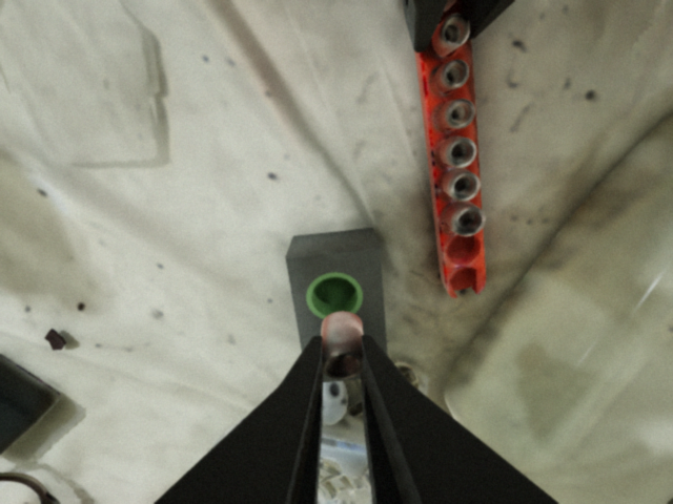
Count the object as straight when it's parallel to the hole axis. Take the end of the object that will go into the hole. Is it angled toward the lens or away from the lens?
Toward the lens
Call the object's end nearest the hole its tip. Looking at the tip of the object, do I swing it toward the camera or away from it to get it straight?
Away
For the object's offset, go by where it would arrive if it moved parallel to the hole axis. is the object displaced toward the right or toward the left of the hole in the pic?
toward the right
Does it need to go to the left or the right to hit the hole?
left
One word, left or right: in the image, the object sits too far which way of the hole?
right
